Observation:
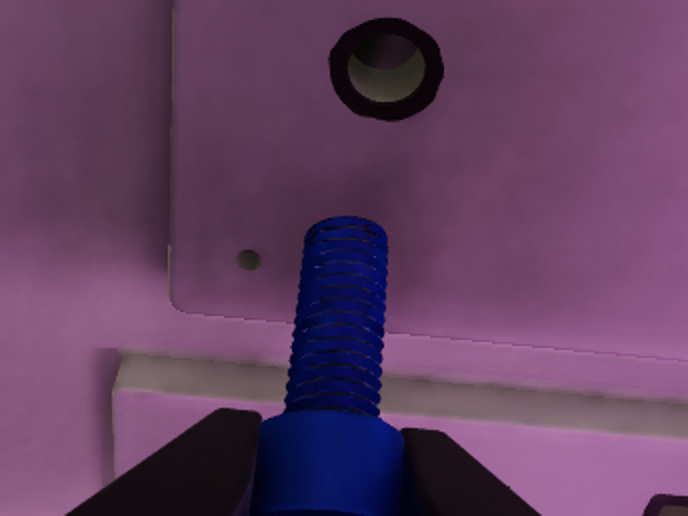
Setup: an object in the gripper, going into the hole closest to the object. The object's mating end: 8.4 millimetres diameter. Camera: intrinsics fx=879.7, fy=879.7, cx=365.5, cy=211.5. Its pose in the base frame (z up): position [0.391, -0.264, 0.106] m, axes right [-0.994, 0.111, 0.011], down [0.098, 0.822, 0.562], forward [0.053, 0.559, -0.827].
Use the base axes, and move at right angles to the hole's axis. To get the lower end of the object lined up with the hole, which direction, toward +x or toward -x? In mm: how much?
5 mm -x
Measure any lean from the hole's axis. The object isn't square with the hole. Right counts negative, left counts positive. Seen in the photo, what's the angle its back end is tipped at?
3.2°
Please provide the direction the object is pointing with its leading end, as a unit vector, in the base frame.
[-0.09, -0.35, -0.93]
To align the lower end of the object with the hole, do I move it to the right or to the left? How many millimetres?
5 mm right
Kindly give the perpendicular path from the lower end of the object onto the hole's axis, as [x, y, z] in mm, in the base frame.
[-5.3, -7.6, 0.0]
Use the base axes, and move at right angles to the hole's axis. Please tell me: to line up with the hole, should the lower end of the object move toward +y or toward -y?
-y
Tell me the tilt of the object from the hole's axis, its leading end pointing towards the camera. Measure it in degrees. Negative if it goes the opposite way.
20.9
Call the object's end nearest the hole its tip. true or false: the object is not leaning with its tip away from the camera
true
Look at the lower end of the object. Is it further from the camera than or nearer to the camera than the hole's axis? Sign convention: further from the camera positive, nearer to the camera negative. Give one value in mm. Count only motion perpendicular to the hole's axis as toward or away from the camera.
8
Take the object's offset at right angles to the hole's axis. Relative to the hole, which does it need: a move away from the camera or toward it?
toward
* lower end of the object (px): (346,239)
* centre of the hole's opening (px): (386,70)
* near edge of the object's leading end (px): (344,215)
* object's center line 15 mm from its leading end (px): (338,381)
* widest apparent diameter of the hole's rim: 78 px
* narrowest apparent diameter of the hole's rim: 71 px
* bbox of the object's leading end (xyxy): [304, 215, 388, 261]
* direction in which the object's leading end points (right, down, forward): [0.04, -0.82, 0.57]
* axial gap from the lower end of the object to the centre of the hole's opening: 21 mm
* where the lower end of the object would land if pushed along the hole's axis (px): (347,134)
